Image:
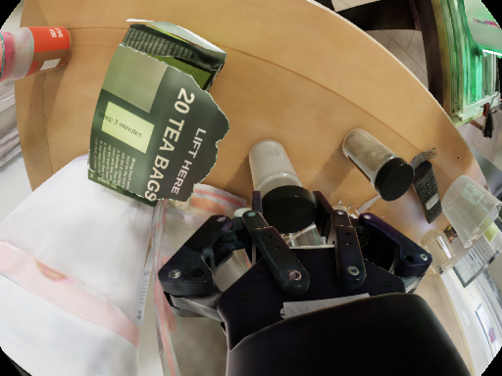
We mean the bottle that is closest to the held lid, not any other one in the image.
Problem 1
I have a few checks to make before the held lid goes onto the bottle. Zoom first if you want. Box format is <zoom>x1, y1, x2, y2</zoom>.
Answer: <zoom>230, 130, 340, 240</zoom>
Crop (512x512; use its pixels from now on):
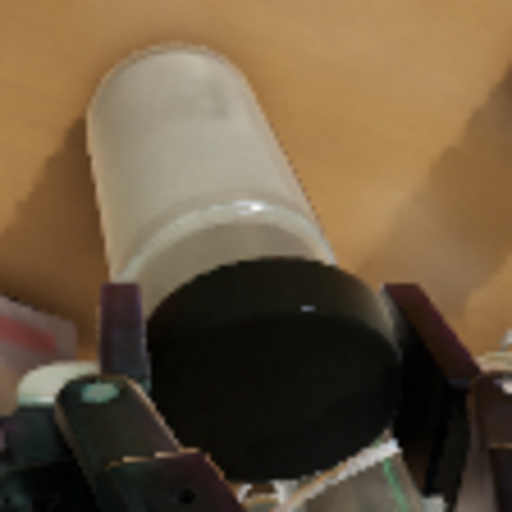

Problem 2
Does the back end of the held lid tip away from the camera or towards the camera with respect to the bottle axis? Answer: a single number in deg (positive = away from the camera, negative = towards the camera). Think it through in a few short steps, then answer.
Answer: Leading end at (265, 353)
10 mm back along its center line: (271, 397)
If it were straight, that would be at (278, 393)
The difference has a component of 2.2 px away from the camera
At about 4.14 px/mm, that's 2.2 / 4.14 = 0.5 mm
Its back end leans asin(0.5 / 10) = 3° that way, so its leading end points towards the camera
Final answer: 3

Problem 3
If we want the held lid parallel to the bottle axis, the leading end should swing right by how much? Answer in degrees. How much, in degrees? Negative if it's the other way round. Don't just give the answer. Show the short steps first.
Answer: Leading end at (265, 353)
10 mm back along its center line: (271, 397)
If it were straight, that would be at (278, 393)
The difference has a component of 8.2 px left
At about 6.0 px/mm, that's 8.2 / 6.0 = 1.4 mm
Its back end leans asin(1.4 / 10) = 8° that way, so its leading end points right
Final answer: -8

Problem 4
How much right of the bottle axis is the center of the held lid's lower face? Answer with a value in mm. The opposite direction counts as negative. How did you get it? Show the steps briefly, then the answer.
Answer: Leading end at (265, 353), bottle at (231, 304)
Gap along the axis ≈ 15.7 mm
Pushed straight on, it lands at (247, 298)
Its miss has a component of 16.9 px right
Scale that way ≈ 5.36 px/mm
Offset = 16.9 / 5.36 = 3.2 mm
Final answer: 3.2
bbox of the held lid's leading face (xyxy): [135, 255, 393, 434]
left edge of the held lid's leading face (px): (141, 380)
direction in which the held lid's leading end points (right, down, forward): [0.03, -0.67, 0.75]
